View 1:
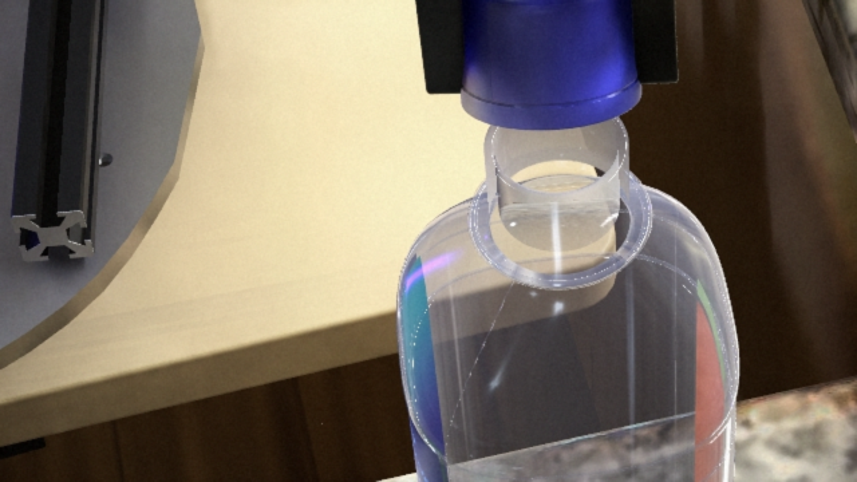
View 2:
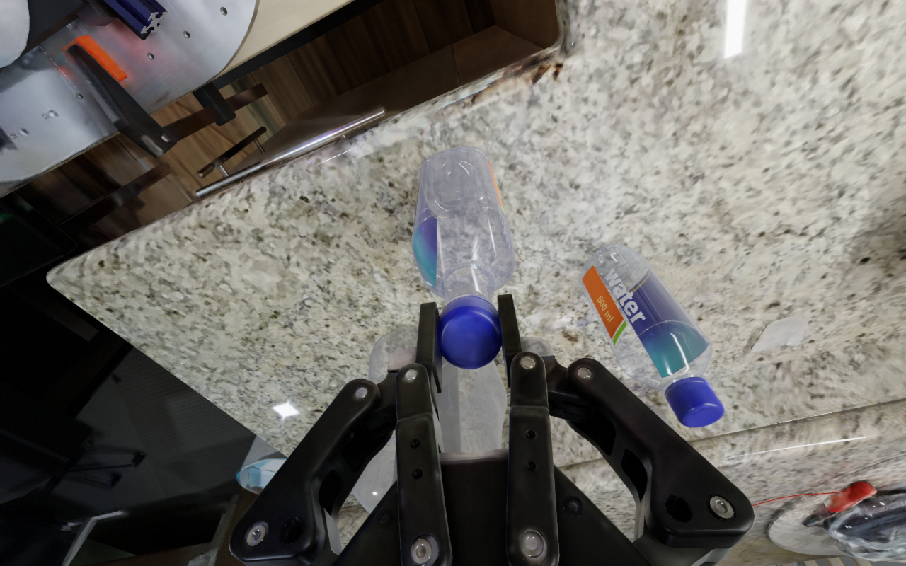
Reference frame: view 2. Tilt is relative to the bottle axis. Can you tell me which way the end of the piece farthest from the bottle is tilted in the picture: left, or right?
Left
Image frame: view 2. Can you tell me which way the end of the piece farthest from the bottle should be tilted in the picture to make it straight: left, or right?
Right
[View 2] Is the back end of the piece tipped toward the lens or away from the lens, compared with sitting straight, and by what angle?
Toward the lens, 27°
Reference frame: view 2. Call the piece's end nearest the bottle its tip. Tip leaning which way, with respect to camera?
Away from the camera.
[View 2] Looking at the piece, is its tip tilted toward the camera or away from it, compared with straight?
away
